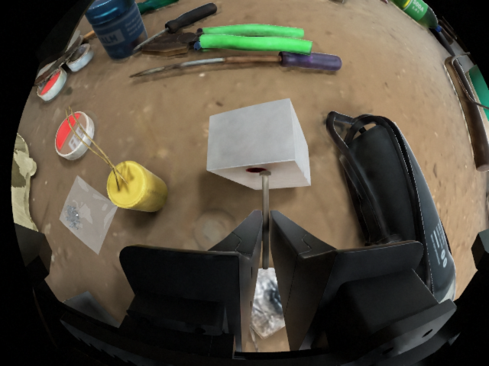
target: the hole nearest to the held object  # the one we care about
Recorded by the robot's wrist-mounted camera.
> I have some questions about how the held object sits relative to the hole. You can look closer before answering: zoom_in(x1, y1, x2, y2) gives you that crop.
zoom_in(200, 130, 300, 230)
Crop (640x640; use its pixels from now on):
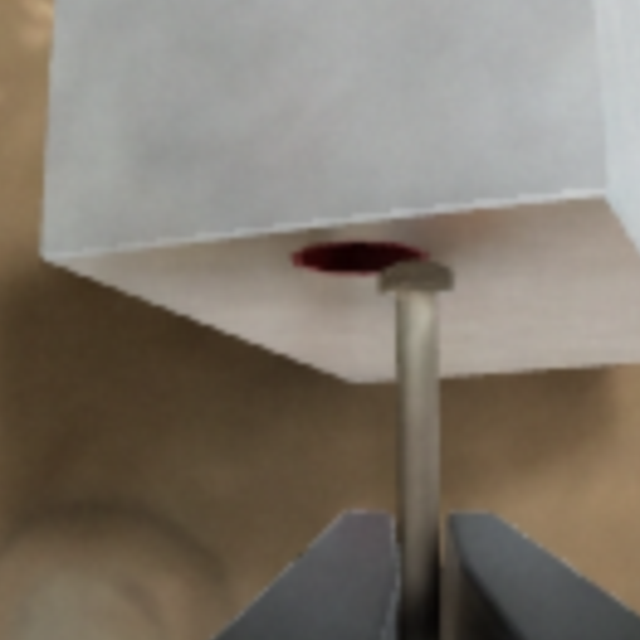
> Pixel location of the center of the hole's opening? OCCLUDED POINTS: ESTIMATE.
(360, 258)
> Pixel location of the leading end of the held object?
(415, 264)
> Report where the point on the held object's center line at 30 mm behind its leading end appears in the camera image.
(419, 603)
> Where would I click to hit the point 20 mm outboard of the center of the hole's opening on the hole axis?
(362, 472)
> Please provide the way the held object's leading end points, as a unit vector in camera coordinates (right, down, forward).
[0.00, -0.98, 0.18]
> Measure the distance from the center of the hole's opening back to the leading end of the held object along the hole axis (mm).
1.8 mm
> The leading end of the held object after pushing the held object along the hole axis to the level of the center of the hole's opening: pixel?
(414, 244)
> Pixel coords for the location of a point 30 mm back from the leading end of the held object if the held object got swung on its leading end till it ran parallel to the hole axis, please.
(421, 603)
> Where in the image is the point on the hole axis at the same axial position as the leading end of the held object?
(360, 278)
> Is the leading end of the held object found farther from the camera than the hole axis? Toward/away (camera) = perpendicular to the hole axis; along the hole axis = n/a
No
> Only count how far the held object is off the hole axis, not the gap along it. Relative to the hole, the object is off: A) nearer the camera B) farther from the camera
A
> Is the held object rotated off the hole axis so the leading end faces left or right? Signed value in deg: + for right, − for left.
0
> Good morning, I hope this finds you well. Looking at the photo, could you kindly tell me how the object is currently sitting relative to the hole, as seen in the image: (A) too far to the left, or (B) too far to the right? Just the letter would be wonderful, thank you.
B
